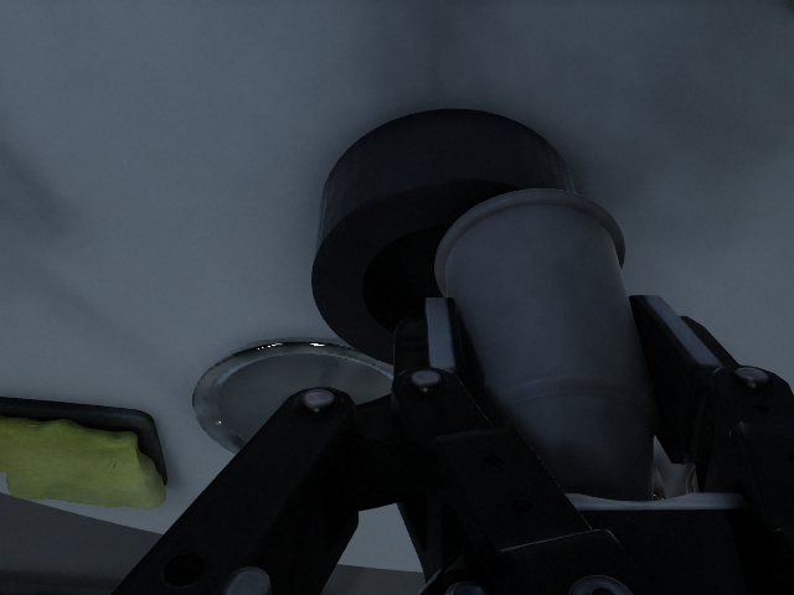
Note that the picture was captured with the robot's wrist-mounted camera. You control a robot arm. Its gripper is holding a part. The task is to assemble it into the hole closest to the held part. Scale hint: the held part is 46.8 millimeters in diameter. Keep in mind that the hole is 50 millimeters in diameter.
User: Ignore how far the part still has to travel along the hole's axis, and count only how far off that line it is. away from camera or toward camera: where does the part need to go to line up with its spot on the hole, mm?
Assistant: away from camera, 17.1 mm
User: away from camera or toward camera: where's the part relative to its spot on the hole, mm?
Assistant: toward camera, 17.1 mm
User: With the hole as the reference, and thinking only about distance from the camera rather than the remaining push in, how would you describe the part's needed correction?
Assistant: Further from the camera
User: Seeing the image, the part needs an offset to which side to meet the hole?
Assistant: The left
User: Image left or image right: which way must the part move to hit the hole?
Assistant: Image left
